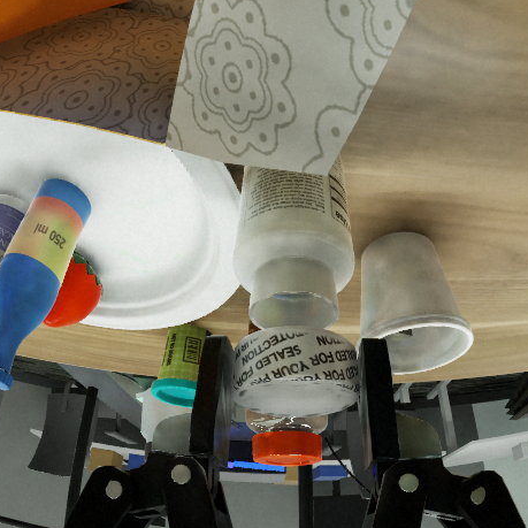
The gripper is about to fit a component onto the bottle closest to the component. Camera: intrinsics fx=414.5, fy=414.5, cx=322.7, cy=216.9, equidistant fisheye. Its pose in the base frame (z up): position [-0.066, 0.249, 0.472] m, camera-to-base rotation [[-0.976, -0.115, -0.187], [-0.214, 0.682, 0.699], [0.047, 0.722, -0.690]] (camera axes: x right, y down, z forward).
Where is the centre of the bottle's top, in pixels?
(293,316)
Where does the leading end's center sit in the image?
(295,352)
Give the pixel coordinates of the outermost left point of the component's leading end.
(235,351)
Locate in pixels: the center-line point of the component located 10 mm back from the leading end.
(295,380)
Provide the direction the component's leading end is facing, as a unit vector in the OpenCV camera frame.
[-0.04, -0.72, 0.70]
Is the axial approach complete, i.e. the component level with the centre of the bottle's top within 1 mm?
No
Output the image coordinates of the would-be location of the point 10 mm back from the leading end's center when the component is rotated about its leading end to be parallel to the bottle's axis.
(295,381)
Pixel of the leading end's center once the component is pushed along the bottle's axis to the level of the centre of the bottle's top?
(294,313)
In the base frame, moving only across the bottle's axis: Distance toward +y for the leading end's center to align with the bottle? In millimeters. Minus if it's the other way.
2
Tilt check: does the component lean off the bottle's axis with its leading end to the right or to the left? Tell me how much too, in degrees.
0.6° right
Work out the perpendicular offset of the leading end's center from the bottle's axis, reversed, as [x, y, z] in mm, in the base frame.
[0.0, 2.2, 0.0]
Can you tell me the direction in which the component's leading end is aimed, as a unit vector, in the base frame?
[-0.01, 0.01, -1.00]
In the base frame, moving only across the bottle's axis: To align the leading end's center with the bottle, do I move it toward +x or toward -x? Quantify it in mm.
0 mm
